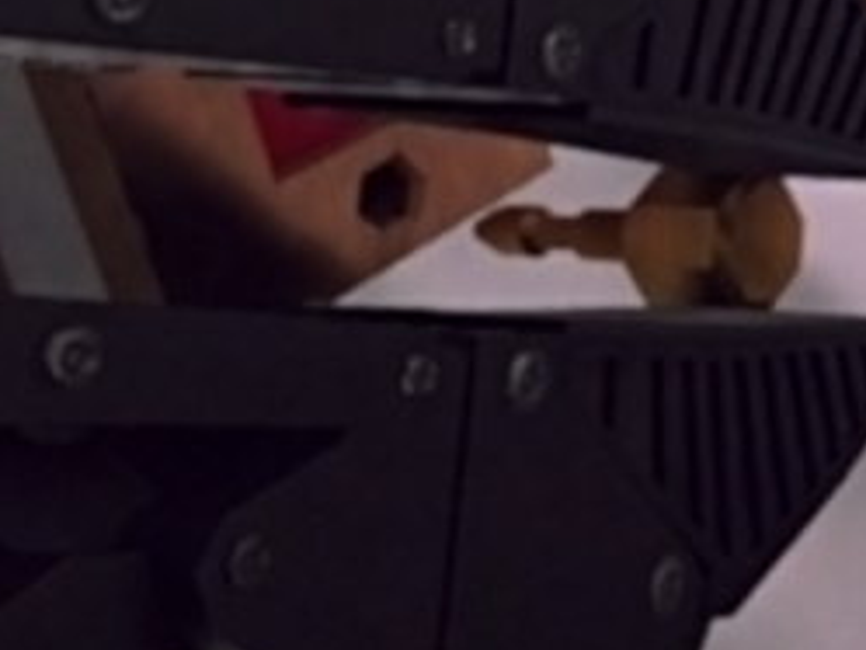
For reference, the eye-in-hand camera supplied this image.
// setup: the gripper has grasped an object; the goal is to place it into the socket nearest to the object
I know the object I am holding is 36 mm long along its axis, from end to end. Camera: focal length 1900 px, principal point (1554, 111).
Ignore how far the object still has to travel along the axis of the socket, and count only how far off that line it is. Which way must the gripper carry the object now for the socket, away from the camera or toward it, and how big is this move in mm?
Toward the camera, 6 mm.

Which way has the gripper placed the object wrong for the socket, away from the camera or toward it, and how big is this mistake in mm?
Away from the camera, 6 mm.

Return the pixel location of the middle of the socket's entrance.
(391, 196)

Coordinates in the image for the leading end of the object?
(479, 229)

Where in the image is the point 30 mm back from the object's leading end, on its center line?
(715, 240)

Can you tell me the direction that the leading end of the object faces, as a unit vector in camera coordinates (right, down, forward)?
[-0.98, -0.03, 0.21]

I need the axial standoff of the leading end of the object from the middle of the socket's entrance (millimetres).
7 mm

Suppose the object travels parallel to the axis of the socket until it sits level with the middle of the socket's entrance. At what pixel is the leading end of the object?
(429, 225)

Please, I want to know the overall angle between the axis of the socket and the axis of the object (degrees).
1°
